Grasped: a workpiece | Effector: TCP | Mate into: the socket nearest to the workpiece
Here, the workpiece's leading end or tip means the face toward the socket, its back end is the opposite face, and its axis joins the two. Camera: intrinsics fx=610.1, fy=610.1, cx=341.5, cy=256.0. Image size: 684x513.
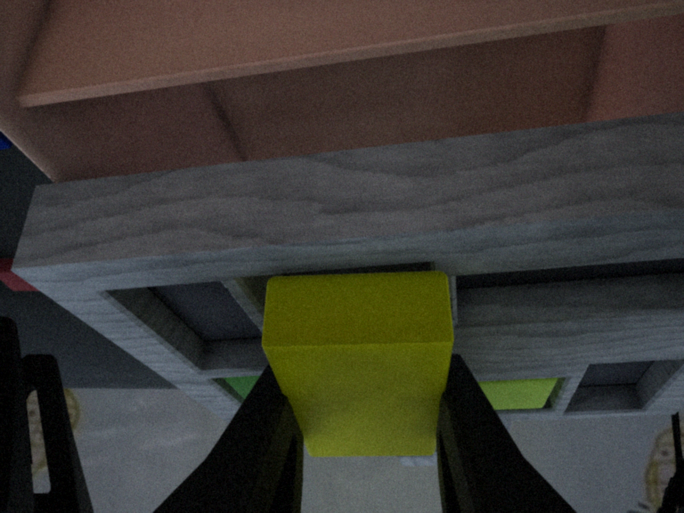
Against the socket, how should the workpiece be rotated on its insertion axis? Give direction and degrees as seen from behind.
Anticlockwise 6°
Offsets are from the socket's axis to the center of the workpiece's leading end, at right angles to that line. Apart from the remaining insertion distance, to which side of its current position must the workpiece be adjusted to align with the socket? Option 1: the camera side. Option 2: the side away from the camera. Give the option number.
2
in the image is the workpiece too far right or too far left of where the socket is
too far right
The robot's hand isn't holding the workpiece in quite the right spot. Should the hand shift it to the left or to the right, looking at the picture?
It should shift it to the left.
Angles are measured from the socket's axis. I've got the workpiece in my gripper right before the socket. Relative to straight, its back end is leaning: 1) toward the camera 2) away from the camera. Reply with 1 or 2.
1
